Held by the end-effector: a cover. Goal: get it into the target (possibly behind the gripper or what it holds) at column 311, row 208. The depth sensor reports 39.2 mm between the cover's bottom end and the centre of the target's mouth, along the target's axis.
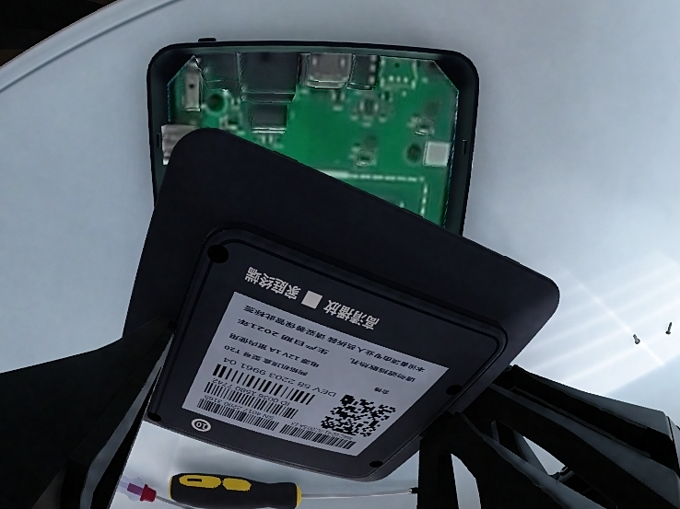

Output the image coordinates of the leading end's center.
(312, 361)
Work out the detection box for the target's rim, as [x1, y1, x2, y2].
[148, 50, 477, 337]
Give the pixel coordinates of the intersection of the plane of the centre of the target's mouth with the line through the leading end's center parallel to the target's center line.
(311, 294)
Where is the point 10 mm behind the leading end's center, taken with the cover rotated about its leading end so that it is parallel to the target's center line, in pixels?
(313, 384)
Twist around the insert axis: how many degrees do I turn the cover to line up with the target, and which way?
23°, counterclockwise
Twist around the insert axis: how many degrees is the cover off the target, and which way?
23°, clockwise
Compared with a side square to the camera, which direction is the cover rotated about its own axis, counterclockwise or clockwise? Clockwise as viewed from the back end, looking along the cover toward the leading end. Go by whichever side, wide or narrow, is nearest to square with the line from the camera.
Clockwise
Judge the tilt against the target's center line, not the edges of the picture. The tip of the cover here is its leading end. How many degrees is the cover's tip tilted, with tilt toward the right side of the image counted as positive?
2°
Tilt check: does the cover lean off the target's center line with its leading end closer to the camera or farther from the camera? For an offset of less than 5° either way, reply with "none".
Closer
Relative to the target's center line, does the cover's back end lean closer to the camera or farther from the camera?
Farther
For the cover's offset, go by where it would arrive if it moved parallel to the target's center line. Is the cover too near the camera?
No
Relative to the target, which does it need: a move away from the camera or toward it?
toward
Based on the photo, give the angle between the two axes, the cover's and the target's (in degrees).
7°
